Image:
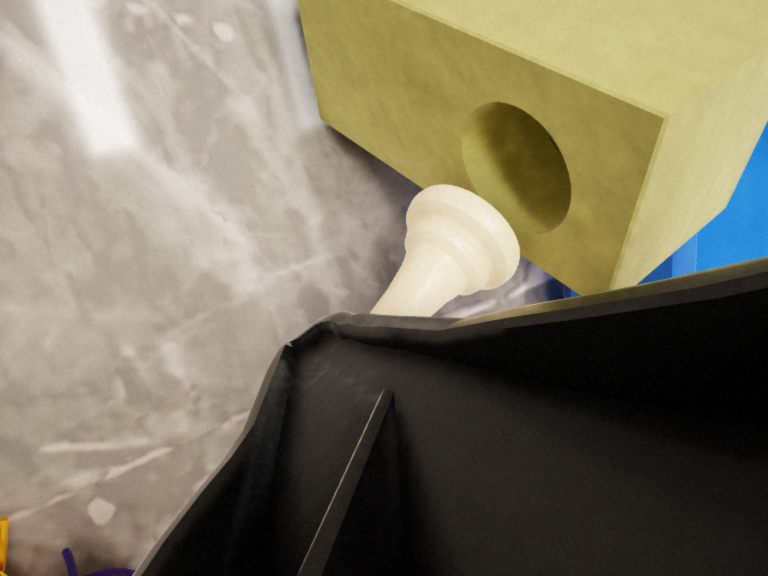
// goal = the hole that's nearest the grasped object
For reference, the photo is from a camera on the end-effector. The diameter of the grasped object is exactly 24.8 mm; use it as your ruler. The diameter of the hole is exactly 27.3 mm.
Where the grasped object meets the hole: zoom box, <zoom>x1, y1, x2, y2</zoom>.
<zoom>360, 30, 670, 340</zoom>
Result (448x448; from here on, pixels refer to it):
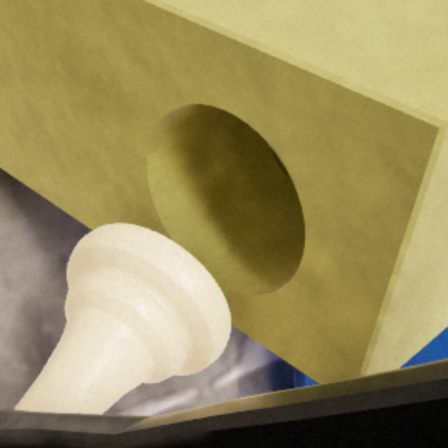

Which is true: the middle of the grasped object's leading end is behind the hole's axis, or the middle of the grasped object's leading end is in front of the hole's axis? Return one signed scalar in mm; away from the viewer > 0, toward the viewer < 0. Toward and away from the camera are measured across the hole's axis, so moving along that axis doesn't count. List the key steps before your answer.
Leading end at (154, 291), hole at (219, 204)
Gap along the axis ≈ 10.0 mm
Pushed straight in, it lands at (205, 257)
Its miss has a component of 41.5 px away from the viewer
Scale that way ≈ 4.5 px/mm
Offset = 41.5 / 4.5 = 9.2 mm
Answer: 9.2

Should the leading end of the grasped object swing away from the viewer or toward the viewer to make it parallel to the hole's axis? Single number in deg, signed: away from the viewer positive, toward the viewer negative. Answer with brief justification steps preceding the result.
If it were straight, the grasped object would be seen about 59° from end-on
It's seen about 57° from end-on
Its tail end leans 59 - 57 = 2° toward the viewer, so its leading end points away from the viewer
Answer: -2

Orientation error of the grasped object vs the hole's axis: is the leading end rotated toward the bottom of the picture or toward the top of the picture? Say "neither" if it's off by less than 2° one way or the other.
Up

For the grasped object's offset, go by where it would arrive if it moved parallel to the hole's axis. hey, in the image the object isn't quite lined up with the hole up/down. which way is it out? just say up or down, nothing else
down

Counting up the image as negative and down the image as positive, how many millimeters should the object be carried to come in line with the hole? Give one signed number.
-4.9 mm
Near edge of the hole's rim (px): (281, 160)
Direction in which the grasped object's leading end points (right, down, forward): [0.60, -0.69, 0.40]
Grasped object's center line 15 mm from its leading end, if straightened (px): (73, 346)
